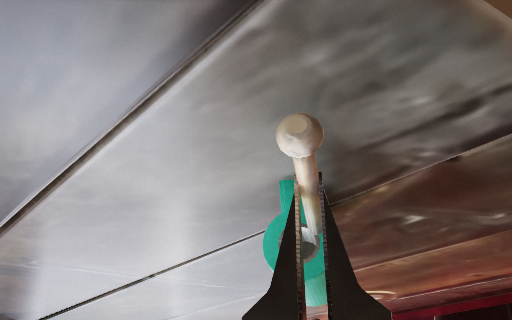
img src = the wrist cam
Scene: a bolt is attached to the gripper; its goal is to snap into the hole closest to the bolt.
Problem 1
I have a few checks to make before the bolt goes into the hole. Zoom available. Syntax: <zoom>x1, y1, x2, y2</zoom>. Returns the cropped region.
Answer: <zoom>250, 170, 380, 300</zoom>
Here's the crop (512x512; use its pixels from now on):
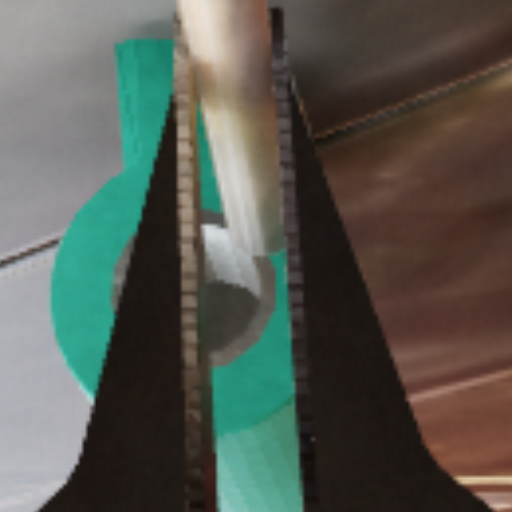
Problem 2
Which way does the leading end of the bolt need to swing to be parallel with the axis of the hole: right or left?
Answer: Right
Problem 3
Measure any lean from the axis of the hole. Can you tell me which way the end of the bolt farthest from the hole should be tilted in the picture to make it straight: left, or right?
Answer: Left
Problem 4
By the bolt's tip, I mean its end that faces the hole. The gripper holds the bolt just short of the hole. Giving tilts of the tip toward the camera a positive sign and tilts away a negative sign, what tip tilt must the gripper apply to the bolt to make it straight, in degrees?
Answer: -2.8°
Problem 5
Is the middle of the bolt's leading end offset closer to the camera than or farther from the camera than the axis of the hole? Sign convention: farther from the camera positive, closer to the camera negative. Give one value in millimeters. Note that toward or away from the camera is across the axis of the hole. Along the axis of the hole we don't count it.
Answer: 1
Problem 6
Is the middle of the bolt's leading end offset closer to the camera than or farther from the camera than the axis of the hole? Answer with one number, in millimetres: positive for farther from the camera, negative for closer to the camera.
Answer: 1
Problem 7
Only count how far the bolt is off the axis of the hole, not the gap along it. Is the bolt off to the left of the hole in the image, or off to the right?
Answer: It's off to the right.
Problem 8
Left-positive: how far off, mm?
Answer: -6 mm
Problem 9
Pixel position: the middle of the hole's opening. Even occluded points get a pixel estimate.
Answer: (193, 288)
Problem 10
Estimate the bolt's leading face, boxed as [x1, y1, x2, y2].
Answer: [228, 192, 297, 259]
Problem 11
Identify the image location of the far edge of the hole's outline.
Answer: (171, 226)
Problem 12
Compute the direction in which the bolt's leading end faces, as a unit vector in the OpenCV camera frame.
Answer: [0.16, 0.47, 0.87]
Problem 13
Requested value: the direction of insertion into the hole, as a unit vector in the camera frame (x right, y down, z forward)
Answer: [0.19, 0.41, 0.89]
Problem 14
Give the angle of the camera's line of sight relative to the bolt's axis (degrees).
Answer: 21.4 degrees
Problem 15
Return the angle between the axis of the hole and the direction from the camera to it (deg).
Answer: 17.4 degrees
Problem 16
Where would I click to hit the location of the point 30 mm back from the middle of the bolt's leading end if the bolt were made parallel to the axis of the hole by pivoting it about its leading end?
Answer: (216, 69)
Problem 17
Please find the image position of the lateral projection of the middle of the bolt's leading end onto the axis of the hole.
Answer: (187, 273)
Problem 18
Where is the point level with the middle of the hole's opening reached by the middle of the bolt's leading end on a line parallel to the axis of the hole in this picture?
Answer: (267, 241)
